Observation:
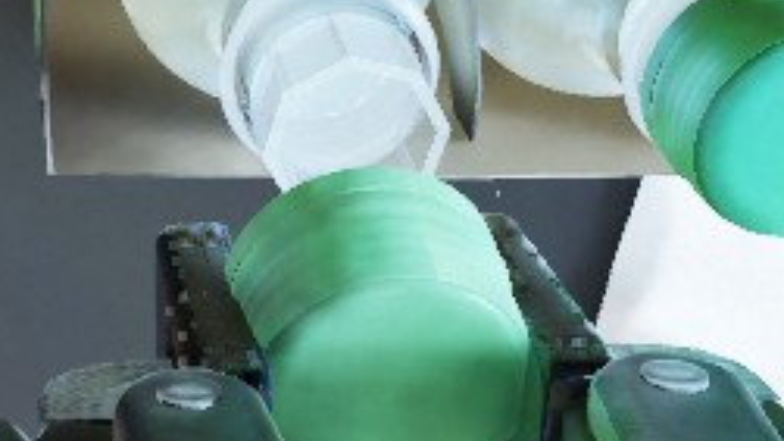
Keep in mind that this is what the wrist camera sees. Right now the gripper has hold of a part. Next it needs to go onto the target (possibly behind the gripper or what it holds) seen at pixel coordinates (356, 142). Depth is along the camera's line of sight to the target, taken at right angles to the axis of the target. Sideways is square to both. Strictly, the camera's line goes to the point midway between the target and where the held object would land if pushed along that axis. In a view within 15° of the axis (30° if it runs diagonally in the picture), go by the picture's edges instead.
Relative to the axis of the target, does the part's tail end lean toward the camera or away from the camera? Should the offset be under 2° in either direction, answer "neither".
Away
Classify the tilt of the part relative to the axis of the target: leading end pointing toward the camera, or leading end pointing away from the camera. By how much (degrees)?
Toward, 6°
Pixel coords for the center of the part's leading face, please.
(357, 281)
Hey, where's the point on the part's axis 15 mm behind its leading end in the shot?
(386, 382)
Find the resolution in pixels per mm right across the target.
9.2
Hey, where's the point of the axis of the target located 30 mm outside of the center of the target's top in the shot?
(409, 274)
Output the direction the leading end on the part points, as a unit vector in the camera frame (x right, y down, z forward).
[-0.01, -0.58, 0.81]
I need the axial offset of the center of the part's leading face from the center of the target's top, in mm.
30.4 mm
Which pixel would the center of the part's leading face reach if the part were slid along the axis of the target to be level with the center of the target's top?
(310, 146)
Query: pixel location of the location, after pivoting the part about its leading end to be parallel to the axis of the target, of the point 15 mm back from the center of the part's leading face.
(387, 366)
